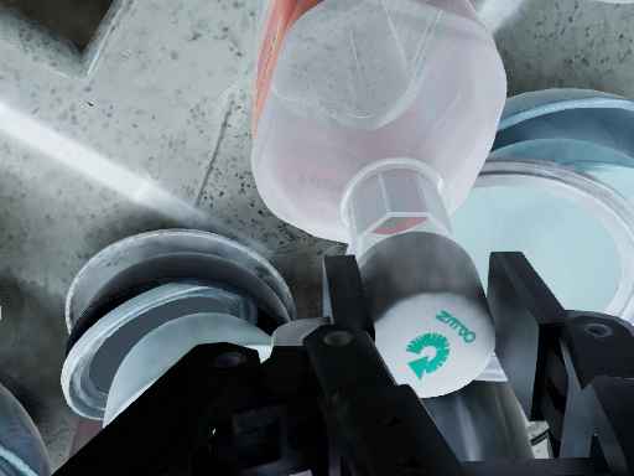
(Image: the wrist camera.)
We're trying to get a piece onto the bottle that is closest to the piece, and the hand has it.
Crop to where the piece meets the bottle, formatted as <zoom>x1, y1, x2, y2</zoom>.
<zoom>270, 150, 550, 430</zoom>
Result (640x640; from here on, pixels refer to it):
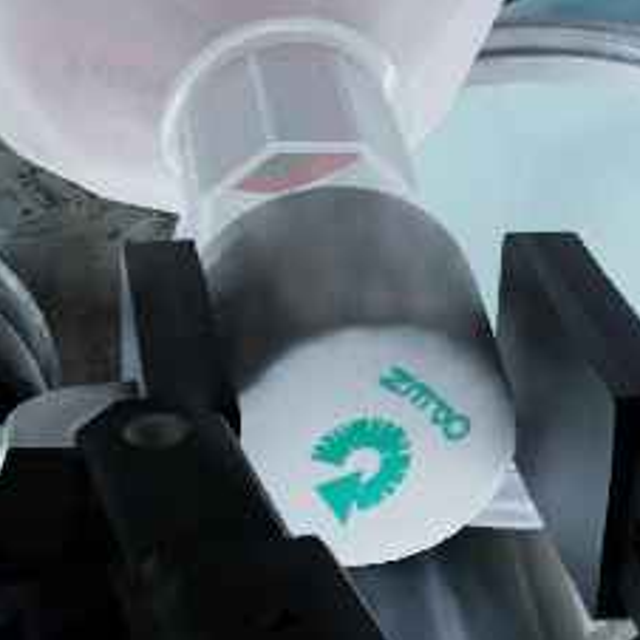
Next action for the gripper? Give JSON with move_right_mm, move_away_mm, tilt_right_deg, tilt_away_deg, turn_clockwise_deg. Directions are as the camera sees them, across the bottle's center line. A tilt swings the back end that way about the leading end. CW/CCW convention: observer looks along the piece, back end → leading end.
{"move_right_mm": 0.3, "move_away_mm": 4.4, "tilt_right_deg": -1, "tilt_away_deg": 8, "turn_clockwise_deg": 0}
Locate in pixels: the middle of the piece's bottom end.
(324, 318)
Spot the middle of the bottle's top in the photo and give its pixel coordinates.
(306, 232)
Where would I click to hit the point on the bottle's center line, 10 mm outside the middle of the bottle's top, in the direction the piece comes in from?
(319, 286)
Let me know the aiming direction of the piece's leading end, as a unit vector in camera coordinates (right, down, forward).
[-0.04, -0.48, 0.87]
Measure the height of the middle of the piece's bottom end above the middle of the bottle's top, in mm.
20.4
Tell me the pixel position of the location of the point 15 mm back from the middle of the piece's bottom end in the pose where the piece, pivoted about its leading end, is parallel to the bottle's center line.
(347, 415)
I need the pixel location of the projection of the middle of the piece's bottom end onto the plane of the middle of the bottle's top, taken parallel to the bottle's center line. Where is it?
(297, 205)
